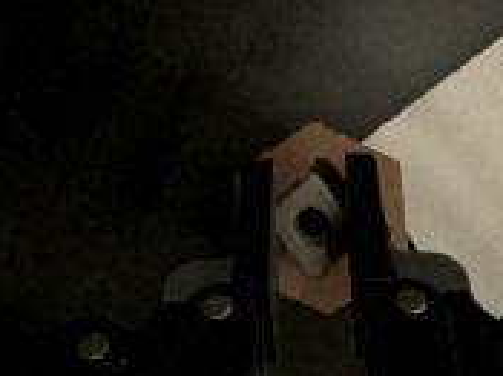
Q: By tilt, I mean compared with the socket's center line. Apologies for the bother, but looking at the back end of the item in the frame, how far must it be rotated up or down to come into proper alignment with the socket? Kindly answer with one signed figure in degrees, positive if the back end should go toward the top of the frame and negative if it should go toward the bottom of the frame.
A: +5°
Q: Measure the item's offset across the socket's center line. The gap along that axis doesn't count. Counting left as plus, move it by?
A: -2 mm
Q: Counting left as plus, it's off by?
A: 2 mm
